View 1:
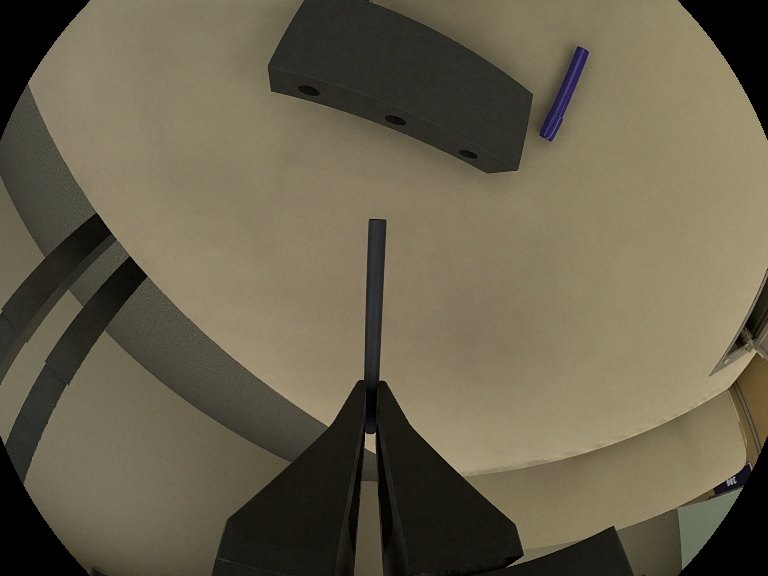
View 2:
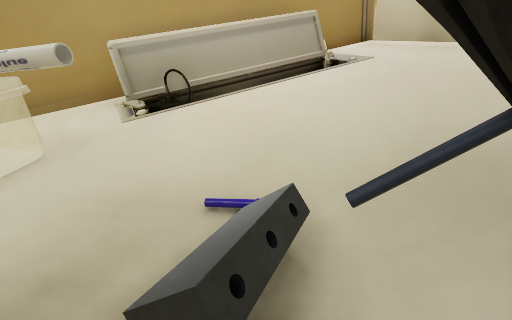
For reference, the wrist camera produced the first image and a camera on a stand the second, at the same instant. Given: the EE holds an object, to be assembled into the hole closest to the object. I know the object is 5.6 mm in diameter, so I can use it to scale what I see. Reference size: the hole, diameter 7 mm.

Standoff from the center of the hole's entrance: 32.6 mm
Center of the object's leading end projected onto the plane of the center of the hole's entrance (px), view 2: (273, 232)
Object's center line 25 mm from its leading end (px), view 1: (374, 297)
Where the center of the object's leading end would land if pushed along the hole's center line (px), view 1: (407, 124)
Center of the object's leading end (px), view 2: (348, 201)
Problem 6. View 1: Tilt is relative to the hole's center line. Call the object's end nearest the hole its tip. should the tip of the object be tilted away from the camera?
yes
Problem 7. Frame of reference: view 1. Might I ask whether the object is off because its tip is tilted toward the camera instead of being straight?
Yes
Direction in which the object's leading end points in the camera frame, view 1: [0.05, -0.96, -0.26]
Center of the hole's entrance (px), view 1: (395, 120)
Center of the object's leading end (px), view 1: (377, 219)
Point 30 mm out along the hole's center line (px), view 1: (367, 207)
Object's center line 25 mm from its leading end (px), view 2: (419, 165)
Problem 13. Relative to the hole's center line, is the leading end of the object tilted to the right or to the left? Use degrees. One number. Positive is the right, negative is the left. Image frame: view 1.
-14.0
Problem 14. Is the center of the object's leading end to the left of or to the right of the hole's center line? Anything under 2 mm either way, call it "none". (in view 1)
Right
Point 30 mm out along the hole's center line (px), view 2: (342, 210)
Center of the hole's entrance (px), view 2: (271, 239)
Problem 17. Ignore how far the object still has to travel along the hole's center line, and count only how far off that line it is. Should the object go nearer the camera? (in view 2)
Yes
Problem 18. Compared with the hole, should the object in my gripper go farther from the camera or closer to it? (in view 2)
It should go closer to the camera.
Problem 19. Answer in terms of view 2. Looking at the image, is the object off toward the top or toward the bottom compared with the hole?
It's off toward the top of the image.
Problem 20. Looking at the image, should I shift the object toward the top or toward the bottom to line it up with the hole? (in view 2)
Shift it toward the bottom of the image.
